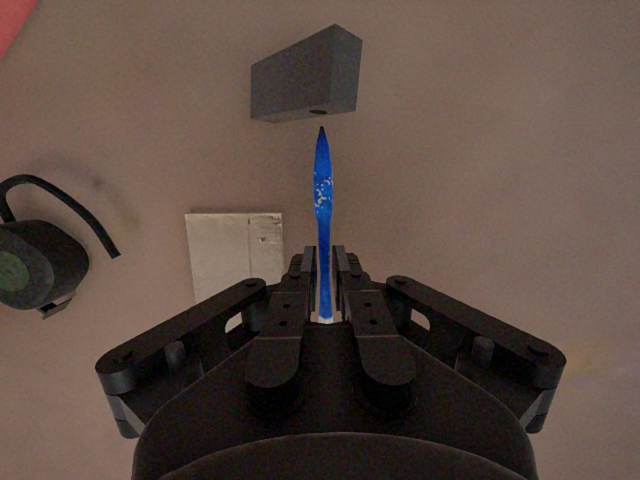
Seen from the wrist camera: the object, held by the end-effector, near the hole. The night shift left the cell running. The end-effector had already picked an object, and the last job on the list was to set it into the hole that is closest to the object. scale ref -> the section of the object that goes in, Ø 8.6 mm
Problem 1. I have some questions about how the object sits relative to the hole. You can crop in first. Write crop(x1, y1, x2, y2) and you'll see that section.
crop(270, 80, 370, 180)
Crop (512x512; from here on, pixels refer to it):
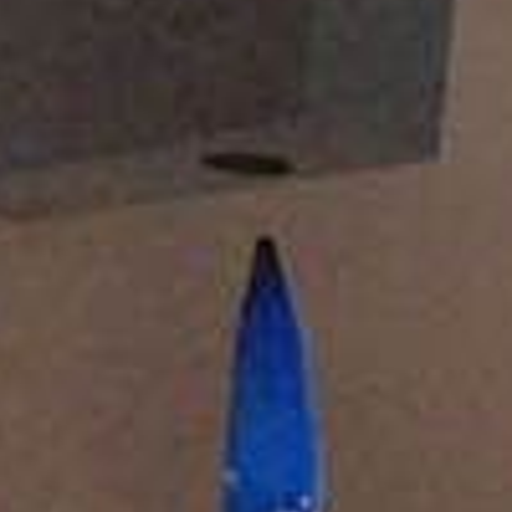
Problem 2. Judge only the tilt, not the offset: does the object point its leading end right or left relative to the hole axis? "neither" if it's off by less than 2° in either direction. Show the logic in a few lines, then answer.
Leading end at (265, 235)
20 mm back along its center line: (268, 436)
If it were straight, that would be at (251, 435)
The difference has a component of 17.8 px right
At about 9.33 px/mm, that's 17.8 / 9.33 = 1.9 mm
Its rear end leans asin(1.9 / 20) = 5° that way, so its leading end points left
=> Left
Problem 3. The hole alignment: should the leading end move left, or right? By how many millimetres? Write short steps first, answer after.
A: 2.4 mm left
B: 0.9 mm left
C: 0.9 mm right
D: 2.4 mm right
Leading end at (265, 235), hole at (247, 164)
Gap along the axis ≈ 7.4 mm
Pushed straight in, it lands at (270, 158)
Its miss has a component of 22.8 px right
Scale that way ≈ 9.66 px/mm
Offset = 22.8 / 9.66 = 2.4 mm
=> A
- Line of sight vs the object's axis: 81°
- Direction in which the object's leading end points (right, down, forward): [-0.02, -0.97, -0.25]
